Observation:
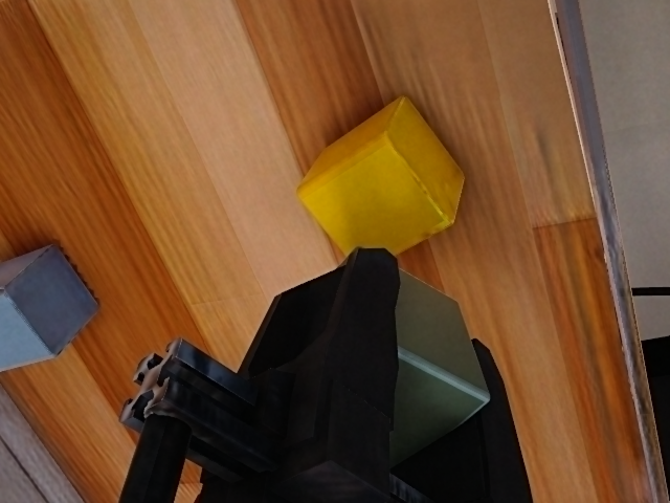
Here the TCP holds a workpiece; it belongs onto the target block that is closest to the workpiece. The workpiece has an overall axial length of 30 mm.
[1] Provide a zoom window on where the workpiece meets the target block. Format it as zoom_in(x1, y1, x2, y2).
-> zoom_in(170, 70, 530, 430)
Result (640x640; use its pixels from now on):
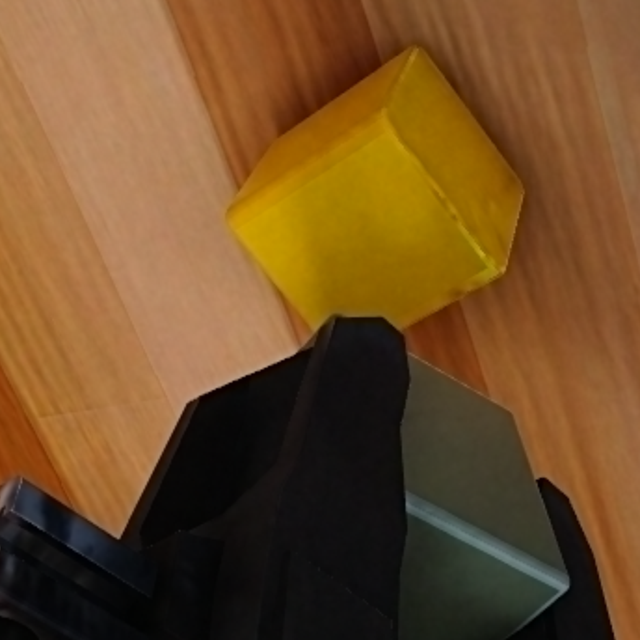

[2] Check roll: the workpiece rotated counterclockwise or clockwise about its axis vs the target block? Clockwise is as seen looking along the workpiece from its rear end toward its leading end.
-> counterclockwise

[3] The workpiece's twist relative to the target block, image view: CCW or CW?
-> CCW

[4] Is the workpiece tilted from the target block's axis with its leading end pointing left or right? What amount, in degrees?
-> 19 deg left

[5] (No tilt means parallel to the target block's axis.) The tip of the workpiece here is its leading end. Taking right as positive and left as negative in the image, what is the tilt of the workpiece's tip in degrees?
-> -19°

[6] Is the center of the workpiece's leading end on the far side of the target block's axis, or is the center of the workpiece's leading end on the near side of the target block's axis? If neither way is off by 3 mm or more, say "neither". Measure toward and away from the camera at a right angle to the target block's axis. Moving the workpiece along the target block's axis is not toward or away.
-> far side

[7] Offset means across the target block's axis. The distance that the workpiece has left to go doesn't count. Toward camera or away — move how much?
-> 11.1 mm toward the camera.

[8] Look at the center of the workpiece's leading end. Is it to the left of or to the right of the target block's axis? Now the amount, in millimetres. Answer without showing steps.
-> 8.7 mm right

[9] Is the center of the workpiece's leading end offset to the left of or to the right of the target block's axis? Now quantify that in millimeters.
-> 8.7 mm right

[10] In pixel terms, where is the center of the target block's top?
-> (359, 249)

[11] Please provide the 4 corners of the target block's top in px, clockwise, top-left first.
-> (219, 222), (382, 114), (505, 276), (339, 367)

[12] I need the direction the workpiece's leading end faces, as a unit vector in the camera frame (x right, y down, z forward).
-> [-0.07, -0.57, 0.82]

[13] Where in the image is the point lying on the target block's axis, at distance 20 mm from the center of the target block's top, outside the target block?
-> (325, 323)

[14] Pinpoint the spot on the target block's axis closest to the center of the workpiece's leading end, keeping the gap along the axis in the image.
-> (316, 343)

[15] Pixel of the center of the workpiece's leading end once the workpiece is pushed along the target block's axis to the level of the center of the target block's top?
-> (391, 334)

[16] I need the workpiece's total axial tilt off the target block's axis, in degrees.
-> 19
